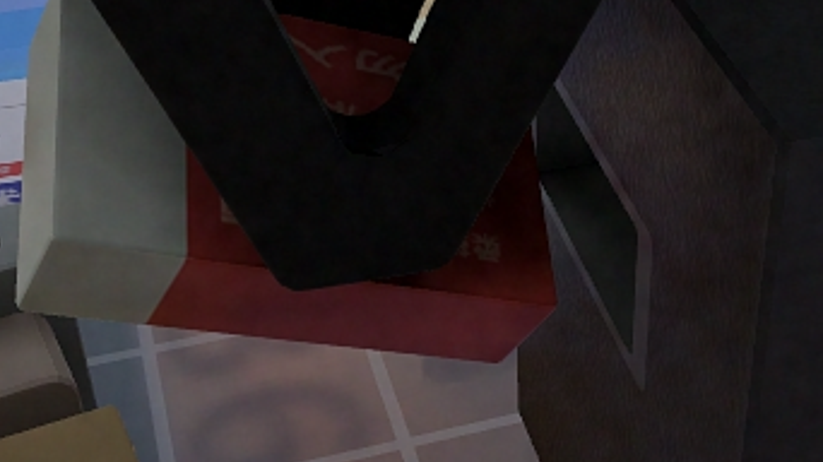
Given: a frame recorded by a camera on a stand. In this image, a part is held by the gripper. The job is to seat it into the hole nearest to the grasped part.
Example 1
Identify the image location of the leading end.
[513, 212]
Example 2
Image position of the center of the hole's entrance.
[581, 199]
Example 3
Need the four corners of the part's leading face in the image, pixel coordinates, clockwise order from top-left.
[525, 62], [561, 308], [501, 367], [471, 129]
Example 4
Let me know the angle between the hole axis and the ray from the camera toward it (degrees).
74.9
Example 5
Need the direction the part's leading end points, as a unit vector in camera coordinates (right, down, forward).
[0.86, 0.15, 0.48]
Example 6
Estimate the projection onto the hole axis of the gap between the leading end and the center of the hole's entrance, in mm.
7.0
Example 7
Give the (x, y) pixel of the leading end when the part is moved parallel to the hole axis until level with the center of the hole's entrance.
[582, 199]
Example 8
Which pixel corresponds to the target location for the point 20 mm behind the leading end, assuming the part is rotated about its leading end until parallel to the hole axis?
[304, 252]
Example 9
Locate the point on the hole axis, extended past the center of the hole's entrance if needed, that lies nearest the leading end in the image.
[512, 212]
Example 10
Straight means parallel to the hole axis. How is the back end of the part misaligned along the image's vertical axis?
Tilted up
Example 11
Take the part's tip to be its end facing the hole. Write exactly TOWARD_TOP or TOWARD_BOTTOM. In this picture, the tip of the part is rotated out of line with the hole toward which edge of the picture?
TOWARD_BOTTOM
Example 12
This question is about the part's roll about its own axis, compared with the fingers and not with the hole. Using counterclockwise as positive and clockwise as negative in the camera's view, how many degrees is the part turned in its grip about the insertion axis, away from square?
-24.9°
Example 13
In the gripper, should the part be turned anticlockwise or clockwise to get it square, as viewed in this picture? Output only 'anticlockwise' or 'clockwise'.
anticlockwise
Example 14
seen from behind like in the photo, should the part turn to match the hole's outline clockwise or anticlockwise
anticlockwise
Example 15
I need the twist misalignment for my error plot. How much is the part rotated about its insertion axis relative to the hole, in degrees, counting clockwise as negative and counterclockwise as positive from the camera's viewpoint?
-22.9°
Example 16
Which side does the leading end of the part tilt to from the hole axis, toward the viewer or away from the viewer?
away
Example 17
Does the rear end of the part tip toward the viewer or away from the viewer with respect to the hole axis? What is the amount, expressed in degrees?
15.2° toward
